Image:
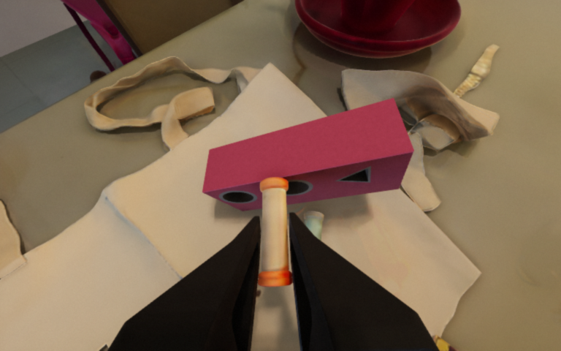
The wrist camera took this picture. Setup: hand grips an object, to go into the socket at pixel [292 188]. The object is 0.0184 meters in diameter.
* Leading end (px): (274, 182)
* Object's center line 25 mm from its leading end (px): (274, 221)
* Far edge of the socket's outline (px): (291, 194)
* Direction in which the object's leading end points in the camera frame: [-0.03, -0.91, 0.42]
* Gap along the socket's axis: 2.0 mm
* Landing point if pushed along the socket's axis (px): (273, 179)
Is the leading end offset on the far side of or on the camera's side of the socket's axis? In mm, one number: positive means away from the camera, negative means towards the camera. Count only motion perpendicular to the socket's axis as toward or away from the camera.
-16.6
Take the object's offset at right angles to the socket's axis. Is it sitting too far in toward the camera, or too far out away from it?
Too far in toward the camera
